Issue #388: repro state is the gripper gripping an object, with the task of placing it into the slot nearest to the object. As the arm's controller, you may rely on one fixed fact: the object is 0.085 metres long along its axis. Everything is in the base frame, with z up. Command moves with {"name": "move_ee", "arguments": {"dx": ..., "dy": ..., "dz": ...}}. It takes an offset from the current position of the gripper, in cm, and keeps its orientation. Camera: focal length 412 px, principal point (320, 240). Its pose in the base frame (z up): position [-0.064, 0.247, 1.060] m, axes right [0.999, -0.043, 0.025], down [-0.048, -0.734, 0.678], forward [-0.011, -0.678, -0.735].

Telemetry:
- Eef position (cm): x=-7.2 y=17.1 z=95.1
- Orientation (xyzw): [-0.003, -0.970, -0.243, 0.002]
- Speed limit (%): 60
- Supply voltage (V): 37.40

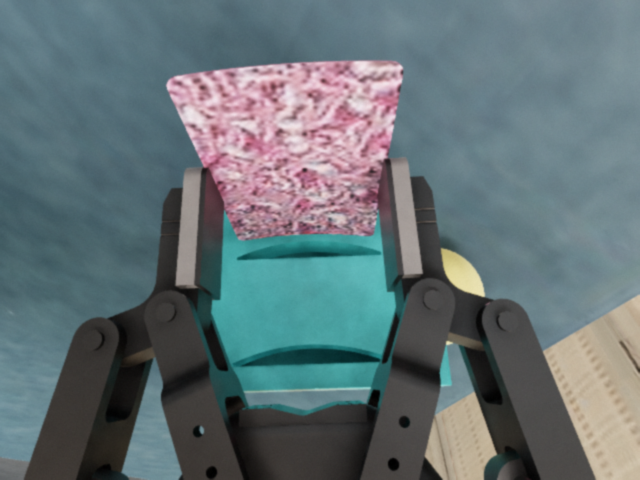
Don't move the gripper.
{"name": "move_ee", "arguments": {"dx": 0.0, "dy": 0.0, "dz": 0.0}}
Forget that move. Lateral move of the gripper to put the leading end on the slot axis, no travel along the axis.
{"name": "move_ee", "arguments": {"dx": 0.1, "dy": -0.2, "dz": 0.4}}
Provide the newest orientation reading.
[-0.003, -0.970, -0.243, 0.002]
